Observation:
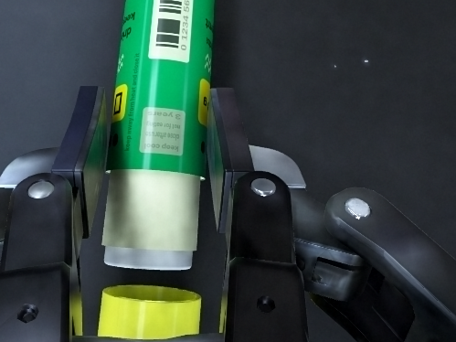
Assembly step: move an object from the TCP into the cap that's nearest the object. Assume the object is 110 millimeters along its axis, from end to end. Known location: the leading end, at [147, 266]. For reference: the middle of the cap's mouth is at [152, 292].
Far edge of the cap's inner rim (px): [152, 286]
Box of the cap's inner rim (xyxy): [107, 285, 195, 301]
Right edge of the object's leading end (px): [191, 268]
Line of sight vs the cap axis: 82°
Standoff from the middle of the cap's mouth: 9 mm
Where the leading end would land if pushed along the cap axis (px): [144, 302]
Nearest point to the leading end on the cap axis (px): [155, 260]
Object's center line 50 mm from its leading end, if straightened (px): [164, 95]

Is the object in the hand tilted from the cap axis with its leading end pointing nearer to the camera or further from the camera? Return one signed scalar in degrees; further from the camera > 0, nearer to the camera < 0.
-2

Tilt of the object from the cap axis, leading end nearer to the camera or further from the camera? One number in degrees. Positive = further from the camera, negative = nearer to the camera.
-2

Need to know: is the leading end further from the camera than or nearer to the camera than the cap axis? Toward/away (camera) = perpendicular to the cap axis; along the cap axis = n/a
Nearer

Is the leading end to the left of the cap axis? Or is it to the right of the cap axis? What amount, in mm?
Left, 2 mm

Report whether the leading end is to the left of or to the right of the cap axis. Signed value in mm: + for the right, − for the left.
-2

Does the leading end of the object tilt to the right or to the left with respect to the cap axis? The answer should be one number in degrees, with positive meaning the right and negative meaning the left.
1
